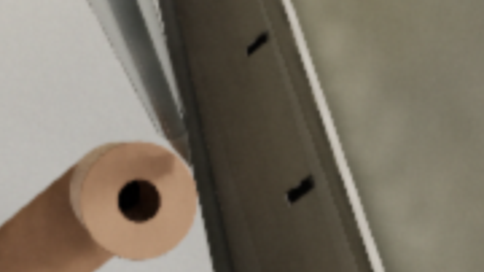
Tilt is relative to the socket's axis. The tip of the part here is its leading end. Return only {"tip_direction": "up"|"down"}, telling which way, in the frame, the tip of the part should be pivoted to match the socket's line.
{"tip_direction": "up"}
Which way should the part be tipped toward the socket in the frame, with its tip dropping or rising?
rising
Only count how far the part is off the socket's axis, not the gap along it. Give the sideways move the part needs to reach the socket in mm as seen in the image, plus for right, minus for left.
-6.4 mm
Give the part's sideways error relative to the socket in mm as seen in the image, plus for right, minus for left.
+6.4 mm
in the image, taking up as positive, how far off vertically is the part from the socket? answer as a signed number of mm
+5.9 mm
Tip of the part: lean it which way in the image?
Left
